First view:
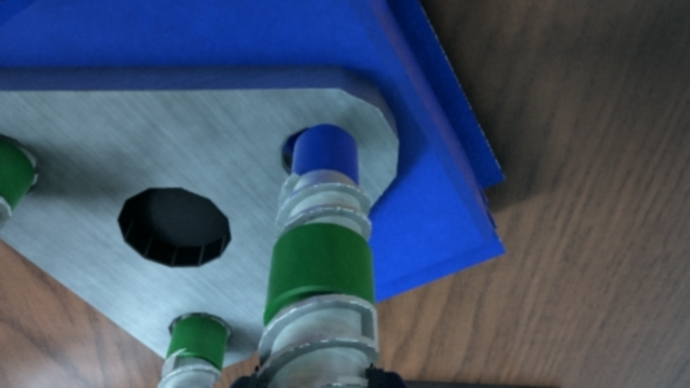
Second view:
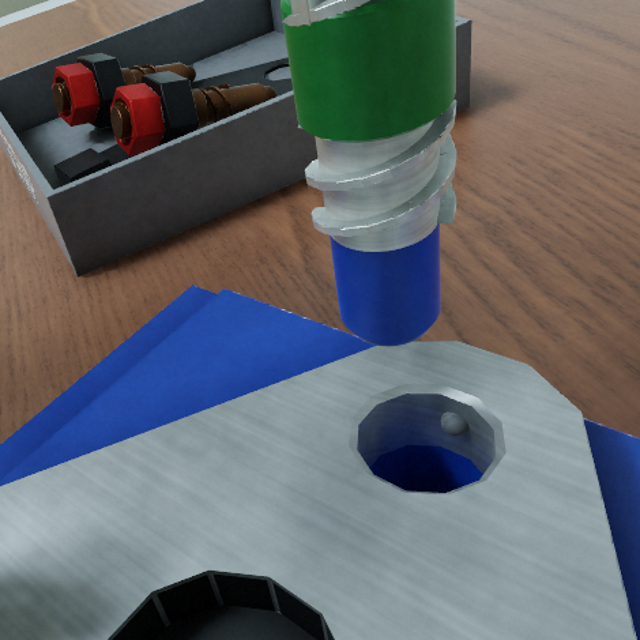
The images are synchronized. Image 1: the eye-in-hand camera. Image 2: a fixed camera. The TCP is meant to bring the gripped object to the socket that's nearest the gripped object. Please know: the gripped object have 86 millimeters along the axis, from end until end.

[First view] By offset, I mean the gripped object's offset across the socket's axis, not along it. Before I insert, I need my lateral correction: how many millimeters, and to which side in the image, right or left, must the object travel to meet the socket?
2.4 mm, left
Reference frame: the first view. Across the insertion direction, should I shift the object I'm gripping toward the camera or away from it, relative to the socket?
I should shift it away from the camera.
